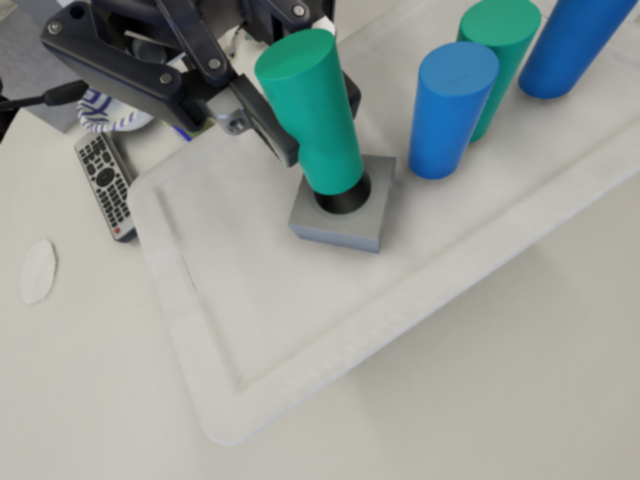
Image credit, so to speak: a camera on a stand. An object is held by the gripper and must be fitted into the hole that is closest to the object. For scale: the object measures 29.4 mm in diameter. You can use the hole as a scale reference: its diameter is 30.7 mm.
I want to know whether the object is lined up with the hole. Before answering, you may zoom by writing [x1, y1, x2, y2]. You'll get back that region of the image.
[190, 50, 440, 300]
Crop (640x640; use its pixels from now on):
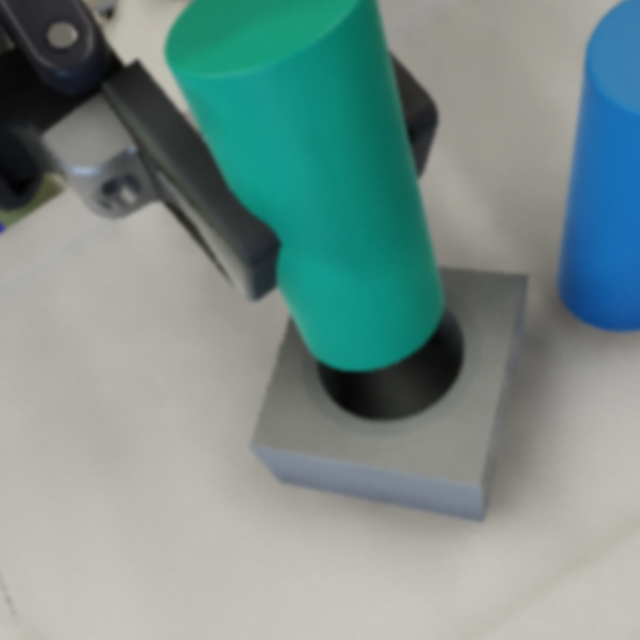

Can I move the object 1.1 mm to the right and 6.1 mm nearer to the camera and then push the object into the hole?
Not yet. Tilt the object's back end 2.1° to the right and 12.2° nearer to the camera, pivoting on its bottom. Then make that move, and push it straight in.

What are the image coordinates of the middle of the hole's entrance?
(388, 352)

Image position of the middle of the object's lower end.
(372, 314)

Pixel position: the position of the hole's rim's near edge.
(408, 417)

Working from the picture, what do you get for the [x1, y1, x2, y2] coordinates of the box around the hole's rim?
[317, 288, 463, 420]

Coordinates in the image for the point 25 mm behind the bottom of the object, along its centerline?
(336, 214)

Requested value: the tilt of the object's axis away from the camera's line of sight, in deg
46.0

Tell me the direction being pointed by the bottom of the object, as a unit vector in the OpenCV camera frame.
[0.29, 0.49, 0.82]

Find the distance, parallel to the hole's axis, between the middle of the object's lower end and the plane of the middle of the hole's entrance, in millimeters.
6.0 mm

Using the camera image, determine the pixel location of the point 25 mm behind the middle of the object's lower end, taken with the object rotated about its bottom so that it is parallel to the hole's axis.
(347, 234)

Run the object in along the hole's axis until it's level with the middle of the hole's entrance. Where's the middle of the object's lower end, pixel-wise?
(376, 330)
